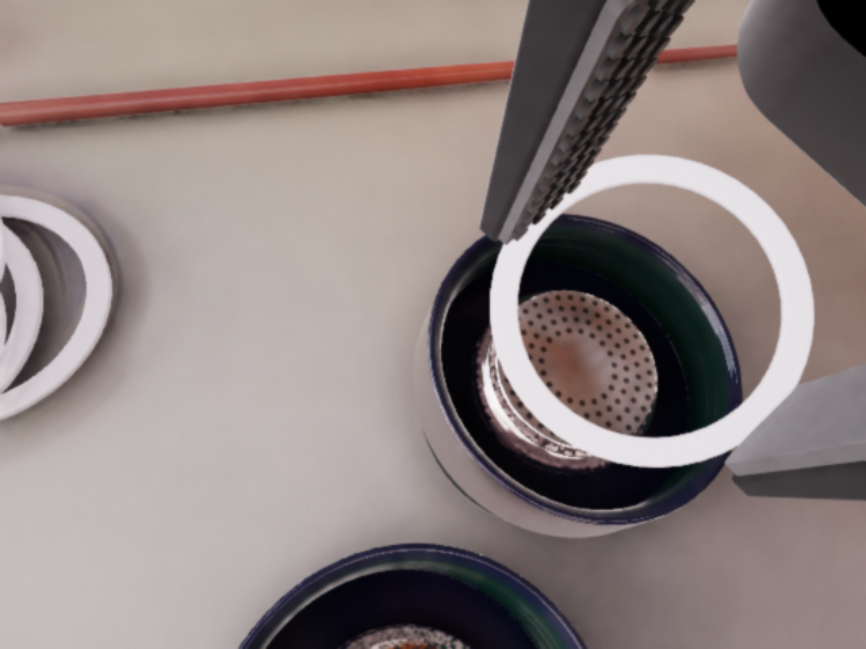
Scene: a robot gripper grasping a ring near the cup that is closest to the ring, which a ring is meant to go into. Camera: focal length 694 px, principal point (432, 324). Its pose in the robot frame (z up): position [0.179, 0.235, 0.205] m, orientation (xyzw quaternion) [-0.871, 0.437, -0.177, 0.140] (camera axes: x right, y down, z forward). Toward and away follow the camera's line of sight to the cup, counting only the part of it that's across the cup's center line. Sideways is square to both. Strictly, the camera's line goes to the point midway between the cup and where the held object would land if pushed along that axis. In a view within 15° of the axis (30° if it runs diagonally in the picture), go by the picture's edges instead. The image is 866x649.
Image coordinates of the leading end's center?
(646, 307)
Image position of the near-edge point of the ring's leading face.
(529, 411)
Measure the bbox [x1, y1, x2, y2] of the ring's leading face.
[490, 157, 810, 465]
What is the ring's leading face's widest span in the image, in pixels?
322 px
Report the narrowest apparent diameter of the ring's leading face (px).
306 px
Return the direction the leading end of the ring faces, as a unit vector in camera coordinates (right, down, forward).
[0.09, 0.13, 0.99]
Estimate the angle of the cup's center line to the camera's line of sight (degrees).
32 degrees
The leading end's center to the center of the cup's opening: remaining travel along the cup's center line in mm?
16.1 mm
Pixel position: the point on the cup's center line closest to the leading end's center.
(625, 323)
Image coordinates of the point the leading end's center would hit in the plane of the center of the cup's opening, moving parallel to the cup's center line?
(611, 340)
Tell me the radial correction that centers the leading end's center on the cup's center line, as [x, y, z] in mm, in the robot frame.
[-5.7, 1.8, 0.0]
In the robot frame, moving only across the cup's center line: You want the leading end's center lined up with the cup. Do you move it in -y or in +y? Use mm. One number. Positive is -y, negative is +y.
-1.8
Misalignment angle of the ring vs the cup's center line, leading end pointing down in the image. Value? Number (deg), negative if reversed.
-2
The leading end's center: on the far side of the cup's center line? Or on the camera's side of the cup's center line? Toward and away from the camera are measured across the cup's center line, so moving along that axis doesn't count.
far side
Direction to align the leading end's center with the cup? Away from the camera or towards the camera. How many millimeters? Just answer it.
towards, 5.9 mm
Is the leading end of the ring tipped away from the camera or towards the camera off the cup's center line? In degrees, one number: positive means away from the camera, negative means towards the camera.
+23
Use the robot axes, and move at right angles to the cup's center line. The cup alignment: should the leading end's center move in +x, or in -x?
-x
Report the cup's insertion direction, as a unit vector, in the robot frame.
[0.00, 0.00, -1.00]
